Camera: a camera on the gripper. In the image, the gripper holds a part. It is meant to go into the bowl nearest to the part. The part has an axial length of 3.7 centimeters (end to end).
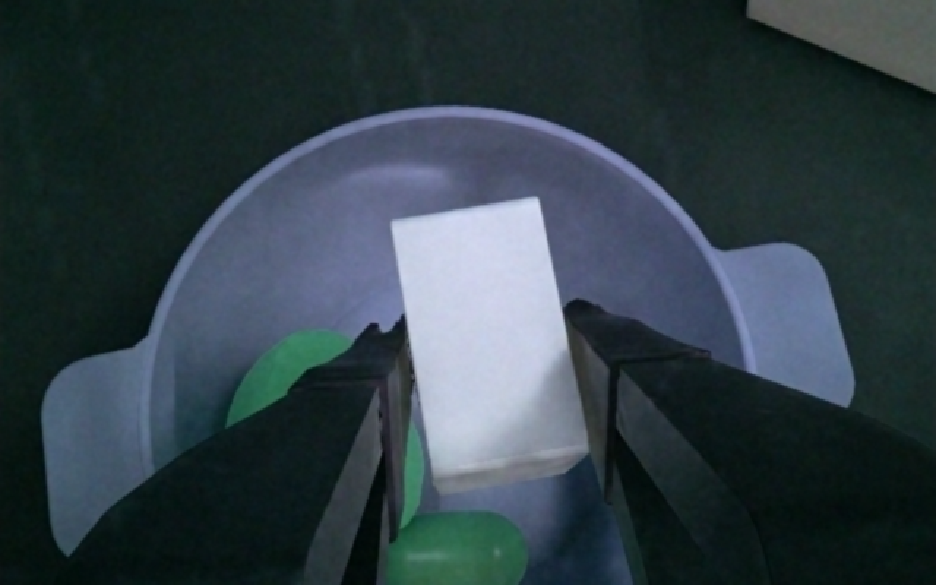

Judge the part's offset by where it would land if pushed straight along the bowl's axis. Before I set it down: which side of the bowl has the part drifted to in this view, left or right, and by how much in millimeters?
Right, 5.9 millimeters
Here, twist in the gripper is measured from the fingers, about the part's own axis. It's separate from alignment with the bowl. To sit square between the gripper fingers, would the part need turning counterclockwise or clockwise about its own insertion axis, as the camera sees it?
Clockwise
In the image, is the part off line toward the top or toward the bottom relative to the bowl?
Toward the bottom
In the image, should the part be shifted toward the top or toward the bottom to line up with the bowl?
Toward the top
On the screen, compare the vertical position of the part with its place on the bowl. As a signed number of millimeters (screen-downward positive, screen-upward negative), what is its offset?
+1.6 mm
